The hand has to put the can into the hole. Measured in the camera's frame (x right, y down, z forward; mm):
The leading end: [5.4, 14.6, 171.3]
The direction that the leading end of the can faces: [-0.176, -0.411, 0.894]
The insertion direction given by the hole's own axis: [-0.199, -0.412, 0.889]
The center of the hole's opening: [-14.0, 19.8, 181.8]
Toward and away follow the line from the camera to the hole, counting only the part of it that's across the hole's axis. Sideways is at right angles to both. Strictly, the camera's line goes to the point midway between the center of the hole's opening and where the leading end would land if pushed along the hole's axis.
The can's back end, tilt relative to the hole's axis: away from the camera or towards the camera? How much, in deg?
1° towards
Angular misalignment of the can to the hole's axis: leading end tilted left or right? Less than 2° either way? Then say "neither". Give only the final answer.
neither
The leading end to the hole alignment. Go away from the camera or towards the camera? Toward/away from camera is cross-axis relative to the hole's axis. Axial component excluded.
away
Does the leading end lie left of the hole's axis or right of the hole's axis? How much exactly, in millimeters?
19 mm right
